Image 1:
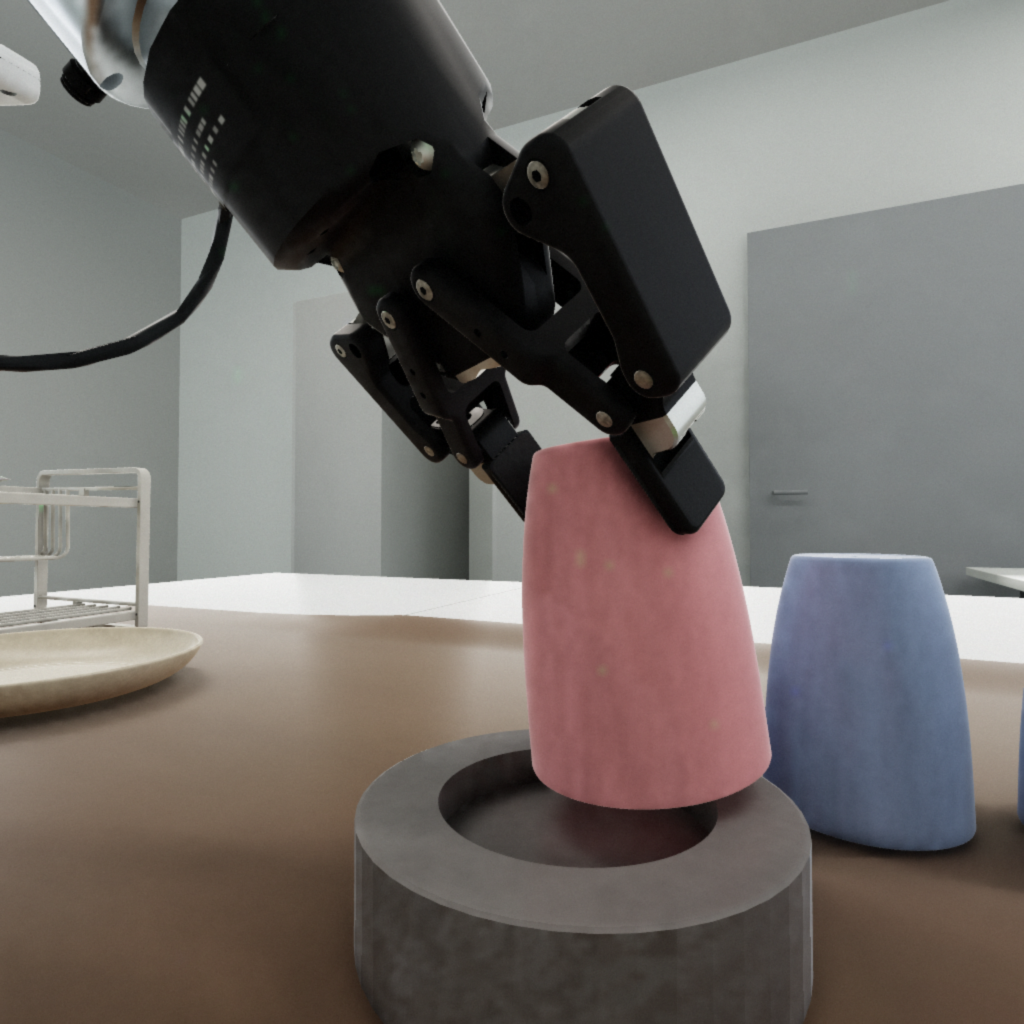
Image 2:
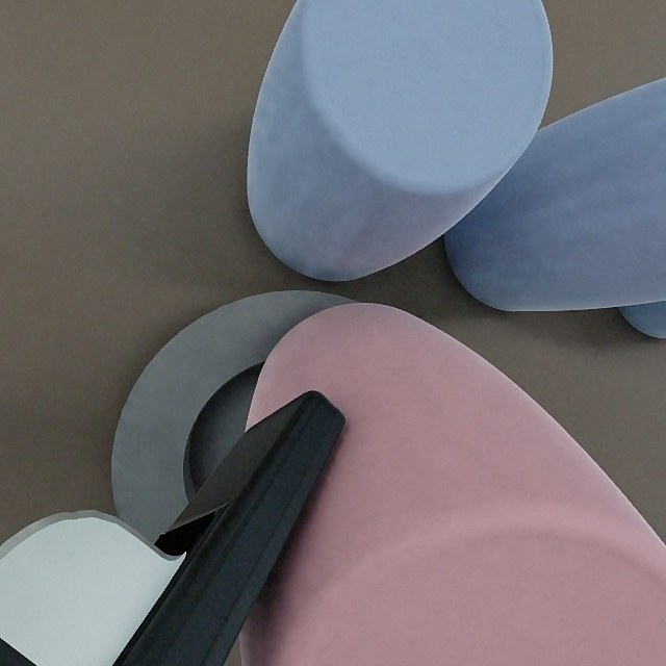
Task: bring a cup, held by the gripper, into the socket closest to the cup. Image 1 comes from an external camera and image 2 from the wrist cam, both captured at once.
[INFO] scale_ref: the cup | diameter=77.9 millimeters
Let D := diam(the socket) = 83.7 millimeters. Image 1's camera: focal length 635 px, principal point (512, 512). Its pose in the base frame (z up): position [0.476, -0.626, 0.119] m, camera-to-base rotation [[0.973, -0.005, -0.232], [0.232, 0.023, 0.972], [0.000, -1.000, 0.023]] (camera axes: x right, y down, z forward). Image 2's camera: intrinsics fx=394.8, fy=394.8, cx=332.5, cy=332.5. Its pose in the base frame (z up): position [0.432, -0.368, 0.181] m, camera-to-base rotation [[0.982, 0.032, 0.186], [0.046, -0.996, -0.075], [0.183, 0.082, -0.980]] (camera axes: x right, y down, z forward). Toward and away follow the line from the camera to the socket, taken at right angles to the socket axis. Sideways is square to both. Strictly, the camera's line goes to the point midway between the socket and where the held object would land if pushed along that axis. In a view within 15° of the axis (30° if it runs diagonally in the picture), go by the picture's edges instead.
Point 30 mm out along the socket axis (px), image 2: (308, 504)
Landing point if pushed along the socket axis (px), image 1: (647, 772)
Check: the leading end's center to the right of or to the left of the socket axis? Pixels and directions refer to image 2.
Right
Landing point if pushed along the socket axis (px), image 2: (356, 403)
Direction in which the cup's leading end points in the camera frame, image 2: [-0.07, -0.15, 0.99]
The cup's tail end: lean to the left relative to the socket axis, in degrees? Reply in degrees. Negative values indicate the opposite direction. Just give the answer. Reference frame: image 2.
7.2
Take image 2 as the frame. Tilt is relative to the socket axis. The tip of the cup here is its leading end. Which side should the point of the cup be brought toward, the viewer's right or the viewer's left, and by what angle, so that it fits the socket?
The viewer's left, 7.2°
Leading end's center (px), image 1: (647, 752)
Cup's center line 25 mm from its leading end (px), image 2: (372, 435)
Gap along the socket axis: 6.6 mm
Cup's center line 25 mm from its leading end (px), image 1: (638, 679)
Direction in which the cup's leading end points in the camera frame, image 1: [0.12, 0.99, 0.02]
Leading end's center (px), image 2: (361, 408)
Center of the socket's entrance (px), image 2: (299, 464)
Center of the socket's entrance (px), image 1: (575, 794)
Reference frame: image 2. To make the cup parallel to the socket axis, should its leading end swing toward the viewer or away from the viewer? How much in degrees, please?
Away, 0.6 degrees
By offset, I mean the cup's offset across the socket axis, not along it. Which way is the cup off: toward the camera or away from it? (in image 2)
Toward the camera, 10.3 mm.
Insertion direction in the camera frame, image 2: [-0.18, -0.08, 0.98]
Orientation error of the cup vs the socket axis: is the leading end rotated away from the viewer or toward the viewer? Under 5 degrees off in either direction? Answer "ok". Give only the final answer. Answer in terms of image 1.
ok
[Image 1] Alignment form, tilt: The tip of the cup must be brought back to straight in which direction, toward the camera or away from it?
The tip must be brought back 3.5° toward the camera.
